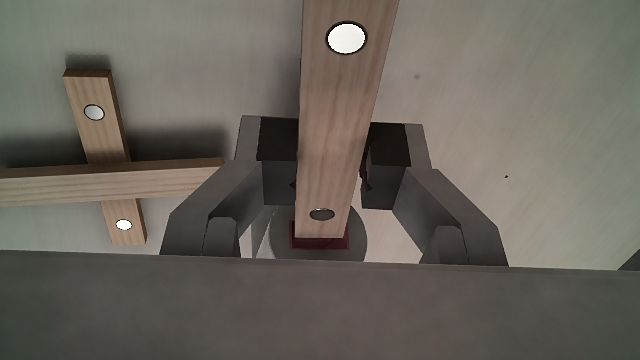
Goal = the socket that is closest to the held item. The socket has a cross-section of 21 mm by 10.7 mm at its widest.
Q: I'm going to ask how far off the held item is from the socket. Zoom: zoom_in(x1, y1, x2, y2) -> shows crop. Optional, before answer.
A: zoom_in(270, 120, 430, 280)
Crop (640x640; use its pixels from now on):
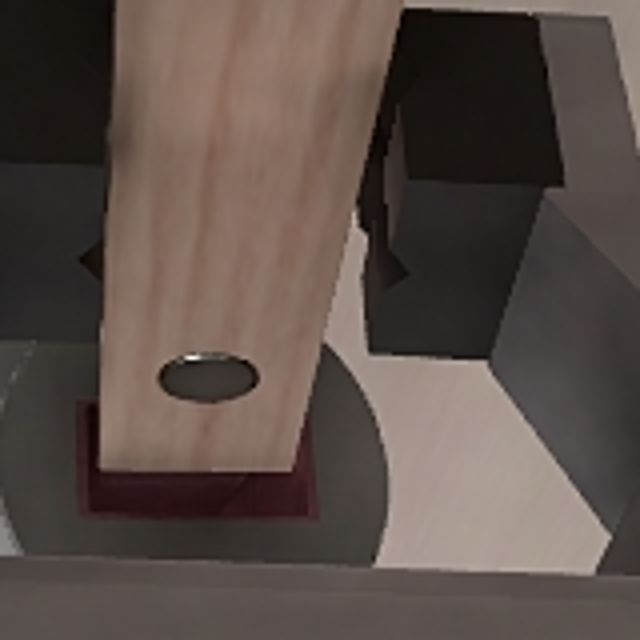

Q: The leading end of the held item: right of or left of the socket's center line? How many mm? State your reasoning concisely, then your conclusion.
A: Leading end at (194,436), socket at (197,461)
Gap along the axis ≈ 5.9 mm
Pushed straight in, it lands at (180,458)
Its miss has a component of 17.1 px left
Scale that way ≈ 10.38 px/mm
Offset = 17.1 / 10.38 = 1.6 mm
Answer: left, 1.6 mm

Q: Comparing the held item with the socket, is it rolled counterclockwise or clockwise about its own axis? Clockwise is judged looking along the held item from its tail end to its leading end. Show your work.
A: Across its leading end, its midline runs from (98,435) to (290,437)
Matched to the socket, that would run from (98,440) to (290,432)
So it's rolled about 4° clockwise
Answer: clockwise

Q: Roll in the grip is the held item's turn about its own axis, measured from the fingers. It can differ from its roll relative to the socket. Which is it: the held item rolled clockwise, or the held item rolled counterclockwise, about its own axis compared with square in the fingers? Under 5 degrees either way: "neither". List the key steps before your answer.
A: Across its leading end, its midline runs from (98,435) to (290,437)
Square in the fingers, that would run from (98,433) to (290,440)
So it's rolled about 1° counterclockwise
Answer: neither

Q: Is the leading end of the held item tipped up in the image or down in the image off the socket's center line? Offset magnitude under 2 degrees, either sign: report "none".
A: down

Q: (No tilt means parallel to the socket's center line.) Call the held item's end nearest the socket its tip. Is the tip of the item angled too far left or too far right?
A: Too far right

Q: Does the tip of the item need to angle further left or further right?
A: Further left

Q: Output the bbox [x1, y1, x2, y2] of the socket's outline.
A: [85, 405, 308, 518]

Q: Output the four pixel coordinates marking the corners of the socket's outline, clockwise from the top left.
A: (85,405), (299,412), (308,518), (89,514)

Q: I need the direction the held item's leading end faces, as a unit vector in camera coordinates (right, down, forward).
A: [-0.06, 0.55, 0.83]

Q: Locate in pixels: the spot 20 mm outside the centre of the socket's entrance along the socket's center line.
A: (253,381)

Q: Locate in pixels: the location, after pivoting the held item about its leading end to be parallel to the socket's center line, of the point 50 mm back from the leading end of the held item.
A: (369,175)

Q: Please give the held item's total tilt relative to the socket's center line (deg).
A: 12 degrees
